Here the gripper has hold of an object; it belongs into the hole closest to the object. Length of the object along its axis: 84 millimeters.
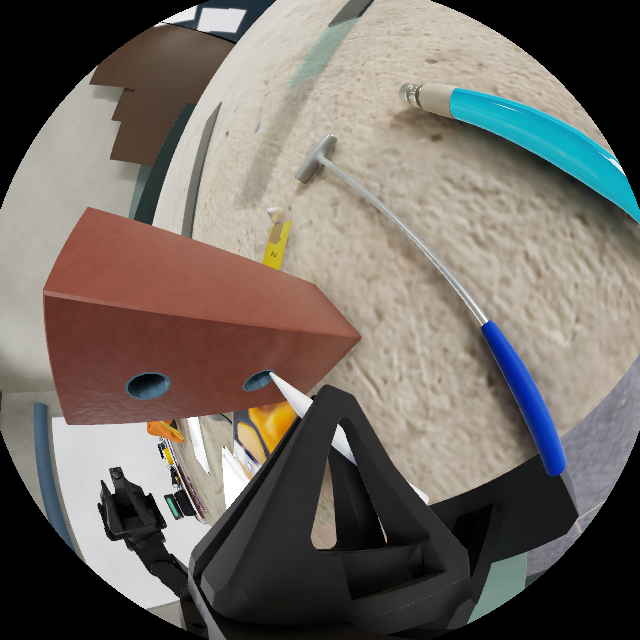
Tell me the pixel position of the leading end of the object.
(270, 372)
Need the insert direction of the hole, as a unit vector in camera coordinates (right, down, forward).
[-0.55, -0.68, 0.48]
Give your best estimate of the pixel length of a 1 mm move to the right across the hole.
2.6
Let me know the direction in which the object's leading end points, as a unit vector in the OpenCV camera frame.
[-0.72, -0.68, 0.15]
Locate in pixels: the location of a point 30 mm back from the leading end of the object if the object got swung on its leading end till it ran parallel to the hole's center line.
(314, 443)
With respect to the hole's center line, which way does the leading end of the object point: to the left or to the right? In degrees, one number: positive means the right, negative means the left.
-14
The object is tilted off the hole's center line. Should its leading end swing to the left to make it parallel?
no
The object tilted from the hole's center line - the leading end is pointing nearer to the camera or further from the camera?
nearer
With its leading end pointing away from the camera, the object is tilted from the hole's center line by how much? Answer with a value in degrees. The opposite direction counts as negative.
-16
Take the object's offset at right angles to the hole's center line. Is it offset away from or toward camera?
Toward
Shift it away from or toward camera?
Away
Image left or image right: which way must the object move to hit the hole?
Image left
